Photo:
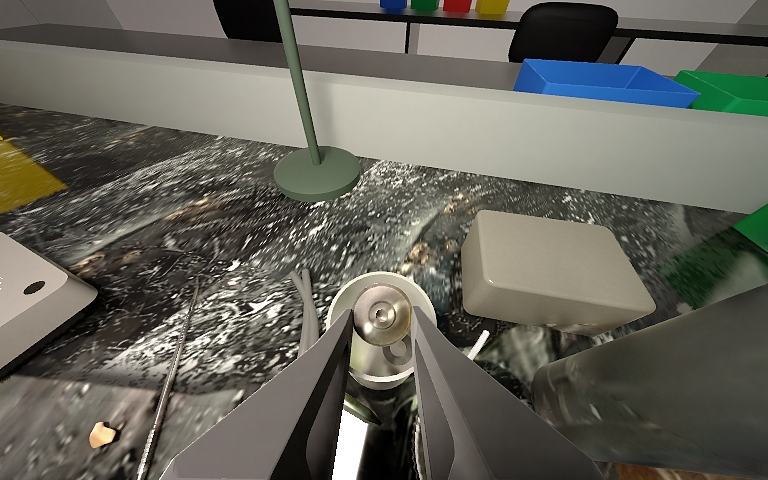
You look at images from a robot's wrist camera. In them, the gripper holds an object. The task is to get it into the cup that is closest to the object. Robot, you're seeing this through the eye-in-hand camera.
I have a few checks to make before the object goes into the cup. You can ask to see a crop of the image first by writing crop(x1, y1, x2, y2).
crop(320, 240, 500, 420)
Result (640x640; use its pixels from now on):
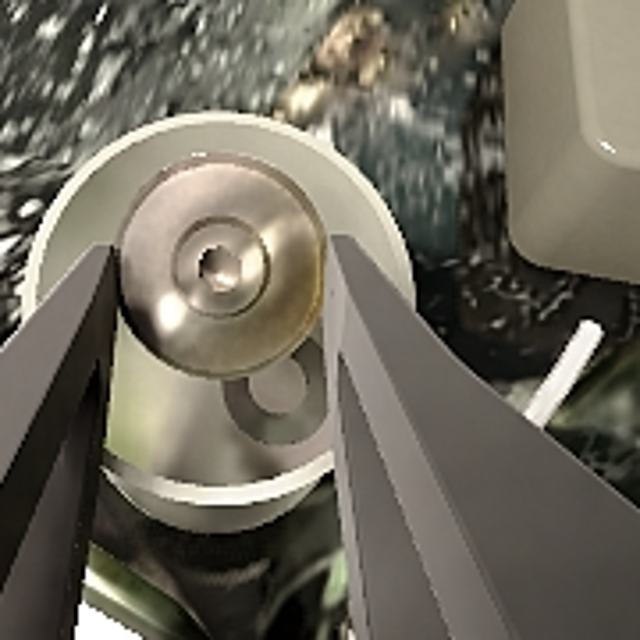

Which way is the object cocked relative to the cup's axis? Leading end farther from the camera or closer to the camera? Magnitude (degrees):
Farther, 33 deg

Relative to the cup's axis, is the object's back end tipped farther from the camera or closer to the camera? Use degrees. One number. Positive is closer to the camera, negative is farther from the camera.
33

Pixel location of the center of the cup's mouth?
[219, 278]

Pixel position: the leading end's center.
[220, 258]

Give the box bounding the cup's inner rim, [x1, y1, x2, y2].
[36, 121, 401, 486]

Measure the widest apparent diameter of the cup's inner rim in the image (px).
367 px

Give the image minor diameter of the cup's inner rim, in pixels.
363 px

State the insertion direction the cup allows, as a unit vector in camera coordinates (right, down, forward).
[-0.02, 0.64, 0.77]

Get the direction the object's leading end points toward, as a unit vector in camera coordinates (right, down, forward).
[0.00, 0.12, 0.99]

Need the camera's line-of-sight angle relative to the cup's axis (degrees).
21 deg

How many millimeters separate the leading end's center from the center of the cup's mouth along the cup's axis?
8.8 mm

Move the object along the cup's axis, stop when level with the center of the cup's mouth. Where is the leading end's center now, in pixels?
[219, 281]
